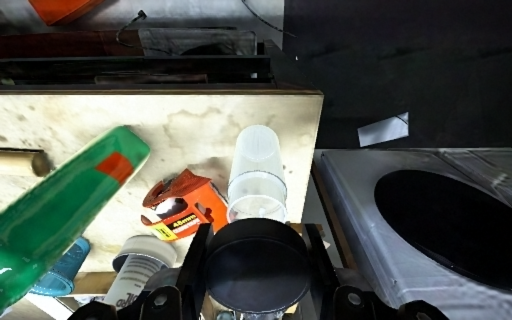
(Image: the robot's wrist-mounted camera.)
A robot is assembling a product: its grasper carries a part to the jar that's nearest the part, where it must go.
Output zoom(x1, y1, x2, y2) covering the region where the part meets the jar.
zoom(200, 130, 380, 310)
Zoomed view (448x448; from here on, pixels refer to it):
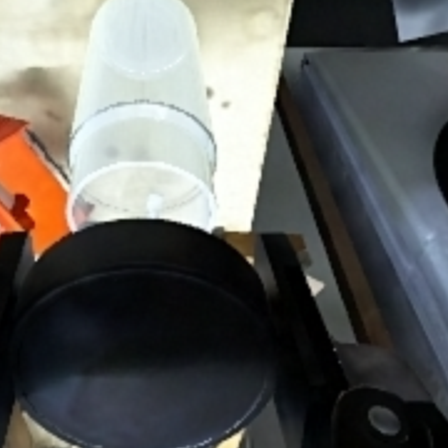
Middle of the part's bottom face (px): x=142, y=318
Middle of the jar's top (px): x=141, y=216
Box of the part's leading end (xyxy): [17, 216, 268, 402]
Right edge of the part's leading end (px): x=267, y=320
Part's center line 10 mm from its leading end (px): x=142, y=363
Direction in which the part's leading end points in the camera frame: [0.01, -0.38, 0.92]
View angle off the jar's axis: 49°
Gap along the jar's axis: 34.6 mm
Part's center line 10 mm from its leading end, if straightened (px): x=142, y=369
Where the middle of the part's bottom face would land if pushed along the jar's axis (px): x=143, y=191

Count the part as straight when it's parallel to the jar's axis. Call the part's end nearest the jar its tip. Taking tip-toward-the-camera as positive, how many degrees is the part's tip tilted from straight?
-11 degrees

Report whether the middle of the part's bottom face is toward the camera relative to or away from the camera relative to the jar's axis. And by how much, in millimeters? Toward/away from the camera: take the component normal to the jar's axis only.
Toward, 9.5 mm
